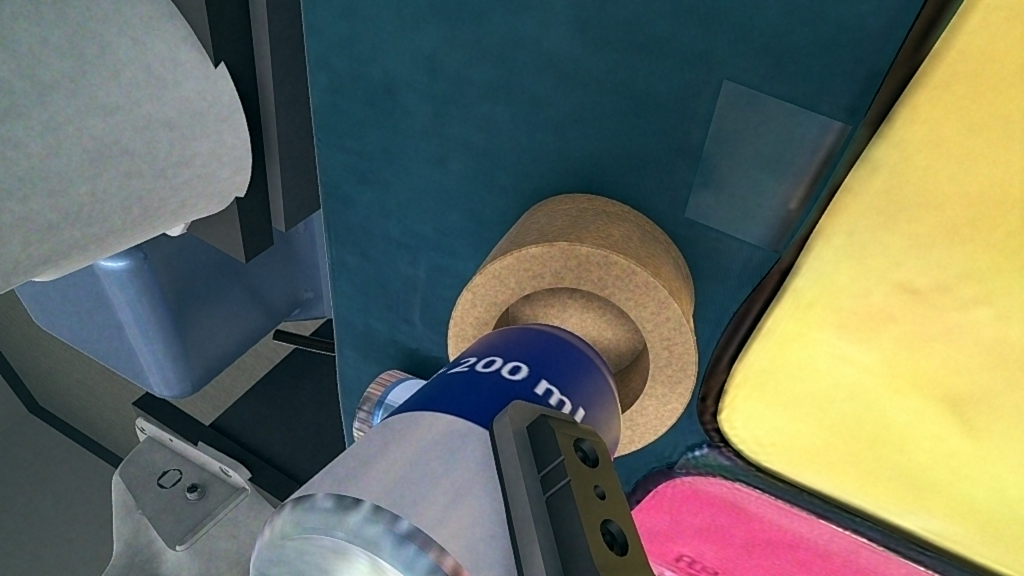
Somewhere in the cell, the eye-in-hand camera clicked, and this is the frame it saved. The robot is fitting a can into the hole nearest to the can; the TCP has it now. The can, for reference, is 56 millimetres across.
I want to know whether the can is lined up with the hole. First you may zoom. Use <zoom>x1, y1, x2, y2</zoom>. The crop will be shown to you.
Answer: <zoom>360, 166, 770, 576</zoom>
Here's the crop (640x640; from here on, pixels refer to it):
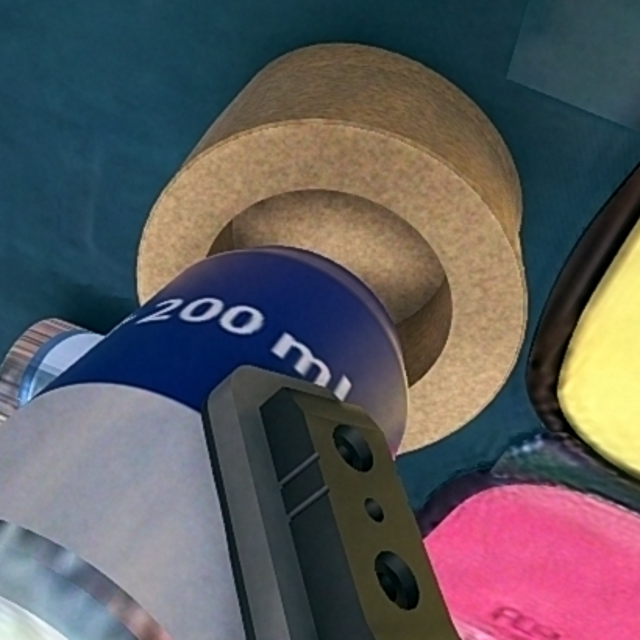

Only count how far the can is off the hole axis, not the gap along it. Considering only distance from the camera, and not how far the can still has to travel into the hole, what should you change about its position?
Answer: Move it closer to the camera

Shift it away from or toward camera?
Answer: Toward

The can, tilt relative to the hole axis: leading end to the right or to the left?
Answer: right

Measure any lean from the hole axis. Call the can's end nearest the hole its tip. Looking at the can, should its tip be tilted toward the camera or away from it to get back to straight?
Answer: toward

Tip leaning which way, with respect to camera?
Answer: Away from the camera.
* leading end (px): [289, 354]
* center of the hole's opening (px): [322, 305]
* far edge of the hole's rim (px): [294, 402]
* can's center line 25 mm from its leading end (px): [245, 414]
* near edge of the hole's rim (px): [353, 194]
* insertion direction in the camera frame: [0.22, -0.40, 0.89]
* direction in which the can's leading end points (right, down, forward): [0.38, -0.28, 0.88]
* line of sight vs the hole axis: 32°
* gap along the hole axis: 0.0144 m
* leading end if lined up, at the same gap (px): [313, 340]
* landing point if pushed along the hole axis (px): [299, 318]
